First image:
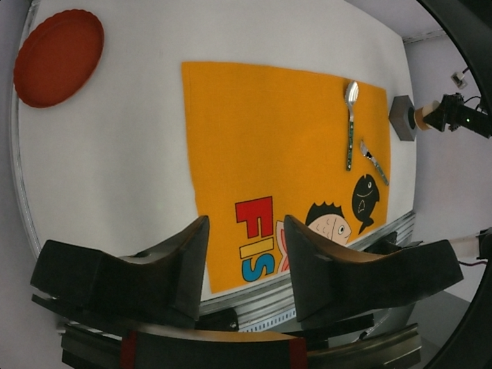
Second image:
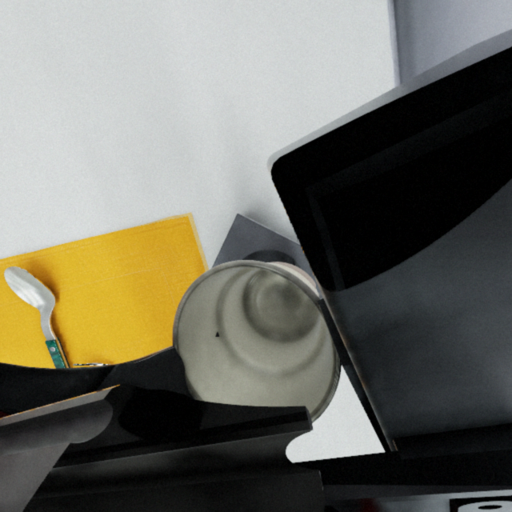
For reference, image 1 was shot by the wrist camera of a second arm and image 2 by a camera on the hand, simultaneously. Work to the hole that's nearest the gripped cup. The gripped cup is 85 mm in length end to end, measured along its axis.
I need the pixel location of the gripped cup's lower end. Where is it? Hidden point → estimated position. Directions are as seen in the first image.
[419, 120]

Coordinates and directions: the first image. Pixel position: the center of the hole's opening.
[412, 118]

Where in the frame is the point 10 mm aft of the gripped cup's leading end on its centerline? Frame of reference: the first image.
[421, 119]

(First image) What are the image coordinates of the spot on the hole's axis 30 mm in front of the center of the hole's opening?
[420, 118]

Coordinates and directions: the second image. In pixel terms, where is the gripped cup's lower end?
[279, 302]

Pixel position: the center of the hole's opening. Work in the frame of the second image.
[268, 286]

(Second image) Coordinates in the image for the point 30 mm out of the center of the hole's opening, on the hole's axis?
[270, 299]

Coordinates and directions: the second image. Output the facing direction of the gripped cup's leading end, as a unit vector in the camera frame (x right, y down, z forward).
[0.28, -0.02, 0.96]

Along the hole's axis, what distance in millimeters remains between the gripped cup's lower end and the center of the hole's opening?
Hard to tell from this far: probably 12 to 33 mm. A closer look would help.

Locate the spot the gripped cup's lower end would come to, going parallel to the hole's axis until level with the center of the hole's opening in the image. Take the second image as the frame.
[276, 292]

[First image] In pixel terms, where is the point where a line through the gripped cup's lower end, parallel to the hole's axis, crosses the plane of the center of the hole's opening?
[413, 120]

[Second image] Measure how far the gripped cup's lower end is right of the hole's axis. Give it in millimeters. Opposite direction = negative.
7

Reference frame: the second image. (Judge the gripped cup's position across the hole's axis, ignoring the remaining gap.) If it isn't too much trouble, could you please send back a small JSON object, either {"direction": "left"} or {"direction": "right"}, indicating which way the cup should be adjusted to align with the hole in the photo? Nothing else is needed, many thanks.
{"direction": "left"}

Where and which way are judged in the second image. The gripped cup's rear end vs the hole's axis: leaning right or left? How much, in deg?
left, 14 deg

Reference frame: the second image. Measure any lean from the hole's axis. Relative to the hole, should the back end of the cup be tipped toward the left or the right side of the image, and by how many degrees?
Toward the right side, 14 degrees

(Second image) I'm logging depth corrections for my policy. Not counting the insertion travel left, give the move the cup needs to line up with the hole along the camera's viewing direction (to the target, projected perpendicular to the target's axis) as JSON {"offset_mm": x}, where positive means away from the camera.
{"offset_mm": -7}

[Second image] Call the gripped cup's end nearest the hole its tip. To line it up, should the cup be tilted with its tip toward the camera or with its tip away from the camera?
Tilt it 13° with its tip toward the camera.

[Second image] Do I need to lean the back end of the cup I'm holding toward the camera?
No.
